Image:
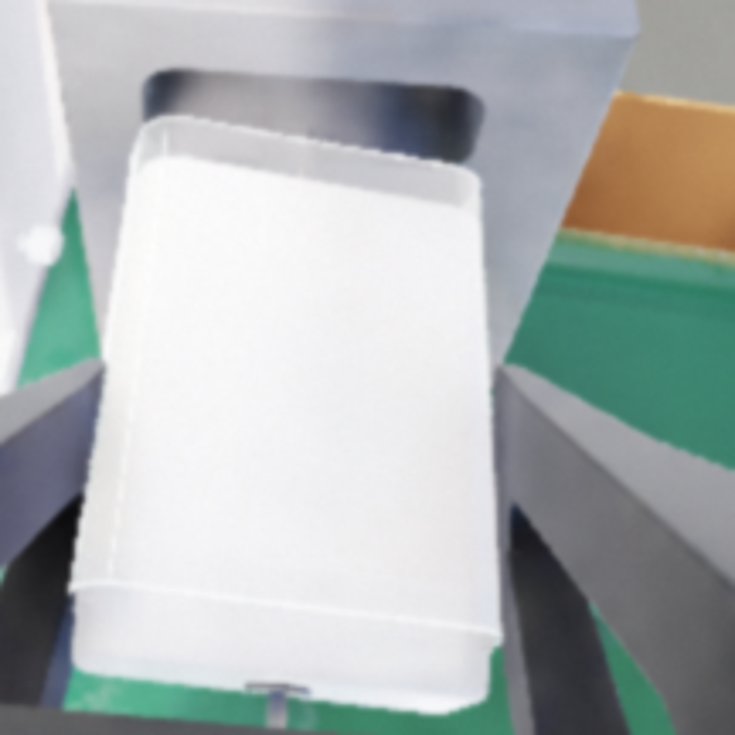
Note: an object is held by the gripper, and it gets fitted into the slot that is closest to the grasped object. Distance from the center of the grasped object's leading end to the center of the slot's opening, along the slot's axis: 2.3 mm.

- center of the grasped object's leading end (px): [306, 129]
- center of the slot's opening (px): [310, 121]
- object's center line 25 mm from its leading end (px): [296, 330]
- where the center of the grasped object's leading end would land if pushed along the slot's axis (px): [307, 114]
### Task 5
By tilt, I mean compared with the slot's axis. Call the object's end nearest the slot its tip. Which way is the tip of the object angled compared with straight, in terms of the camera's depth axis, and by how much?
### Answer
Toward the camera, 3°
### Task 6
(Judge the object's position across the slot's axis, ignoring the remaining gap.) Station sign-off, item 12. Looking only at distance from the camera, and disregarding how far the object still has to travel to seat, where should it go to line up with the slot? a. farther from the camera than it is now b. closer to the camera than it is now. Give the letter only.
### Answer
a
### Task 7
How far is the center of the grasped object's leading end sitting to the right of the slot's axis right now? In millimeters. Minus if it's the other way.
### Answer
-0.5
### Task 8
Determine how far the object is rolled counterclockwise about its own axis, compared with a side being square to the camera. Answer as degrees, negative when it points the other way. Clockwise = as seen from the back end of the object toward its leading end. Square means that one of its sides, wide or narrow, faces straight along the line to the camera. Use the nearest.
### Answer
-14
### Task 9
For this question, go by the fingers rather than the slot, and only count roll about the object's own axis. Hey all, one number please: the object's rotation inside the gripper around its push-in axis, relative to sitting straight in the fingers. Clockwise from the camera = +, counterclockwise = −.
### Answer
15°
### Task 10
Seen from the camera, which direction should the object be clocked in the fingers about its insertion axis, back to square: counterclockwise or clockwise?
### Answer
counterclockwise
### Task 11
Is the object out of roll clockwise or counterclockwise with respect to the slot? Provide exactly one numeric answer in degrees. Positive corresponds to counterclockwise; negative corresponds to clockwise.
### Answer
-12
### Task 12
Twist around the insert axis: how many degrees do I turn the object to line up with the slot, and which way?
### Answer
12°, counterclockwise
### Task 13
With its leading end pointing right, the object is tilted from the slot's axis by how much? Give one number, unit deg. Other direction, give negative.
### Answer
1
